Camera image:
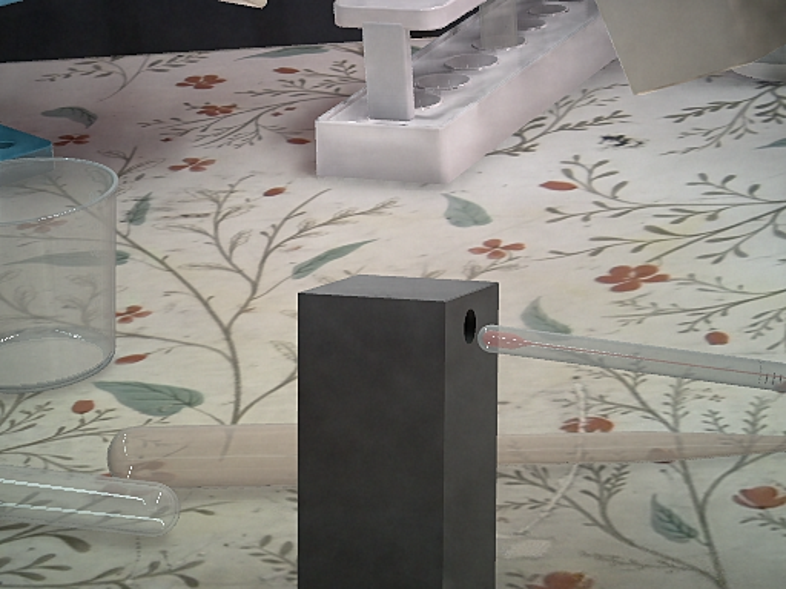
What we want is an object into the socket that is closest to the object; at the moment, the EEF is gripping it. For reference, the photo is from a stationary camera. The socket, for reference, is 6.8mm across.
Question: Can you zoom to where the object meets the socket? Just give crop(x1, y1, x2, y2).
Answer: crop(380, 220, 640, 480)
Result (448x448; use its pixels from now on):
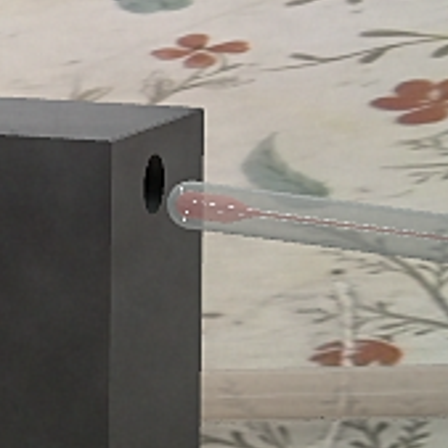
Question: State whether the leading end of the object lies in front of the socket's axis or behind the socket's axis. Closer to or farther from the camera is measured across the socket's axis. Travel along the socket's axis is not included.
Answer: In front
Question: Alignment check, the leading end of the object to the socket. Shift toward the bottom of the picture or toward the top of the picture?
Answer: Up
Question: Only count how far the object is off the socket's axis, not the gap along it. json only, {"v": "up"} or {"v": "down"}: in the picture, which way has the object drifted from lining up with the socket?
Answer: {"v": "down"}
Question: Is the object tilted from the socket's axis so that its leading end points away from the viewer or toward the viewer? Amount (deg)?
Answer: 2° toward
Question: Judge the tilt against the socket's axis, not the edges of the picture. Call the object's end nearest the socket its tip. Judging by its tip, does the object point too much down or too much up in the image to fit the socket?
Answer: up
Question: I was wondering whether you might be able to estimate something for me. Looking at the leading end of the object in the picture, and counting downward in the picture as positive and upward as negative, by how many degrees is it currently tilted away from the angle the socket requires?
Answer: -4°
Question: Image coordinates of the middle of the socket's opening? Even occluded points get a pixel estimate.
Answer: x=154, y=184
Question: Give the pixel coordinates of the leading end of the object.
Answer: x=168, y=201
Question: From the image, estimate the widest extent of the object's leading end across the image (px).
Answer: 43
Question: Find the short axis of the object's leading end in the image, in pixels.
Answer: 13
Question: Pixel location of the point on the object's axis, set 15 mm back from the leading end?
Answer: x=299, y=219
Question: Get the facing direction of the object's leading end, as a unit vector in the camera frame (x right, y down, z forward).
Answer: [-0.94, -0.12, 0.32]
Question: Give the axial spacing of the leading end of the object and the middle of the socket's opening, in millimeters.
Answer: 3.4
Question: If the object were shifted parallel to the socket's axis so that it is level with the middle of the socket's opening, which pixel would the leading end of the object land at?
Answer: x=139, y=199
